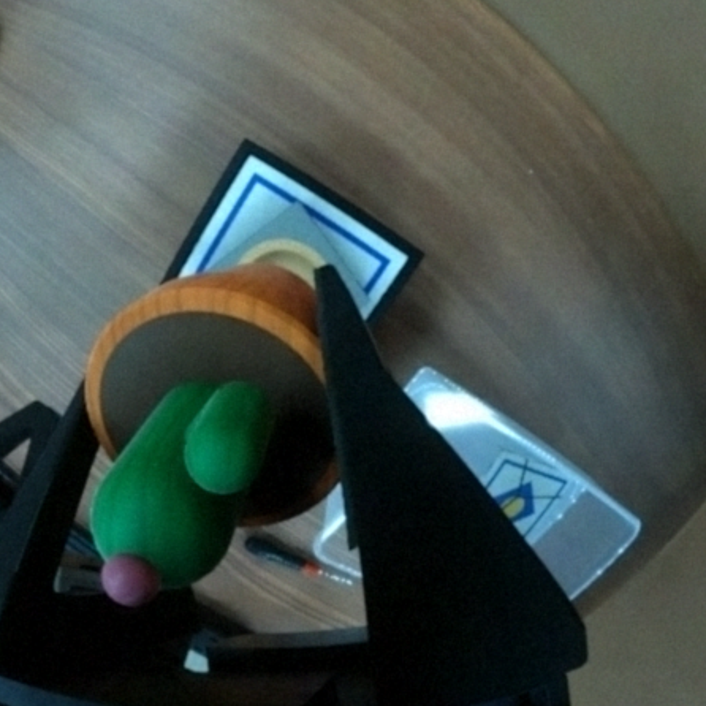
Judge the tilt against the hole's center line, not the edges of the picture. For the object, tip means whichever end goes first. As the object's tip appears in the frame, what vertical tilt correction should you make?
Tip tilted down

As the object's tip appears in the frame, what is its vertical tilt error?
Tip tilted up

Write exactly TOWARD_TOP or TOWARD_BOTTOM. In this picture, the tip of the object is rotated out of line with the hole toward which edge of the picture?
TOWARD_TOP

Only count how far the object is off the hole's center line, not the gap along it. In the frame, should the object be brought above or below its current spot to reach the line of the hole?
Below

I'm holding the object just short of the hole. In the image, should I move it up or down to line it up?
down

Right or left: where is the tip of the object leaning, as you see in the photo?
right

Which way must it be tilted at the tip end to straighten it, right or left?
left

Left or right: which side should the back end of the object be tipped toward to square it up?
Right

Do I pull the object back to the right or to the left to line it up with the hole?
left

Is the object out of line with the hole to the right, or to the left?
right
